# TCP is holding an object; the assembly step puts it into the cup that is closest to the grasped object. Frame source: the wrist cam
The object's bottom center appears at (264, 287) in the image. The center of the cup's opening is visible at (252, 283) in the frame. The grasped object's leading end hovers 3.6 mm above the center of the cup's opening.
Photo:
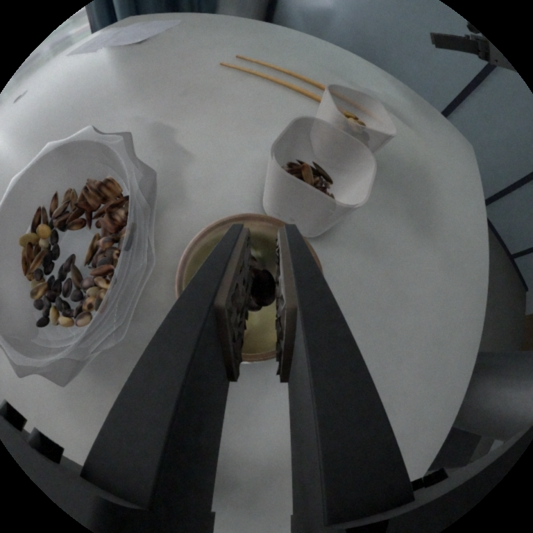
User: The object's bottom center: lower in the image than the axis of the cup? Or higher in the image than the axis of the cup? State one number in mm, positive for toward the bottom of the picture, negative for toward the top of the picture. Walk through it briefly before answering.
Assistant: Bottom at (264, 287), cup at (252, 283)
Gap along the axis ≈ 3.6 mm
Pushed straight in, it lands at (262, 288)
Its miss has a component of 5.2 px toward the bottom of the picture
Scale that way ≈ 2.38 px/mm
Offset = 5.2 / 2.38 = 2.2 mm
So: 2.2
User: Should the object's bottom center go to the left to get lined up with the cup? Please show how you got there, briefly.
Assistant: Bottom at (264, 287), cup at (252, 283)
Gap along the axis ≈ 3.6 mm
Pushed straight in, it lands at (262, 288)
Its miss has a component of 10.2 px to the right
Scale that way ≈ 2.39 px/mm
Offset = 10.2 / 2.39 = 4.3 mm
So: yes
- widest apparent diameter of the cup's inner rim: 141 px
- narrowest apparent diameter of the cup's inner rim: 138 px
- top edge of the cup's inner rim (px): (253, 217)
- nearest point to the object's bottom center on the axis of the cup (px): (253, 282)
